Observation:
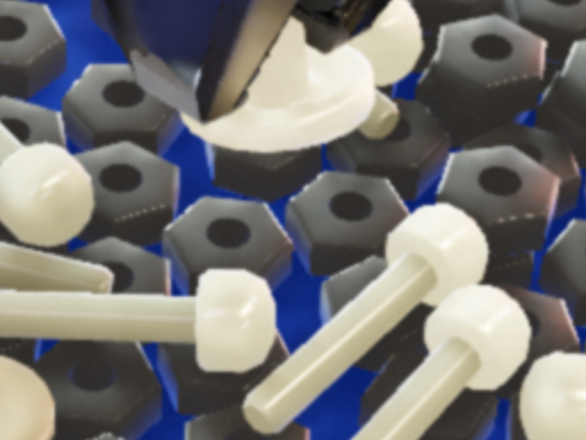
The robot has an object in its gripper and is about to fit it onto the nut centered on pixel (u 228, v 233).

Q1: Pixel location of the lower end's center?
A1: (278, 103)

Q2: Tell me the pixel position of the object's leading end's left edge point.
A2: (180, 108)

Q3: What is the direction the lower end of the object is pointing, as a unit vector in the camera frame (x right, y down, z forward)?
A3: [0.04, 0.82, 0.57]

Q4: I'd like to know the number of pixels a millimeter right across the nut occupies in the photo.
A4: 15.4

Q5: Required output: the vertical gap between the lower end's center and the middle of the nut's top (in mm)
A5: 15.1 mm

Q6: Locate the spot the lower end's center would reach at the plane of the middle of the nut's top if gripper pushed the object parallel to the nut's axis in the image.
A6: (264, 285)

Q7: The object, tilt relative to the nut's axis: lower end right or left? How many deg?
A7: right, 8 degrees

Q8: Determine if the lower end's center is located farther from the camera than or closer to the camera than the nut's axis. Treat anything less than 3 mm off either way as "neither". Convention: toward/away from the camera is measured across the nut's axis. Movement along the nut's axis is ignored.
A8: closer

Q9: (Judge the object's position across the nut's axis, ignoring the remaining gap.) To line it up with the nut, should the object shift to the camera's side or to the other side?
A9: the other side

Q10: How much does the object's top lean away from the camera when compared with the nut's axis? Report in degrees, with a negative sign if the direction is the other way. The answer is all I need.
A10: 11

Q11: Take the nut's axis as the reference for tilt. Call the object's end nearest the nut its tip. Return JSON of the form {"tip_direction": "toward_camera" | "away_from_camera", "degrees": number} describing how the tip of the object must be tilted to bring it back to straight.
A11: {"tip_direction": "away_from_camera", "degrees": 11}
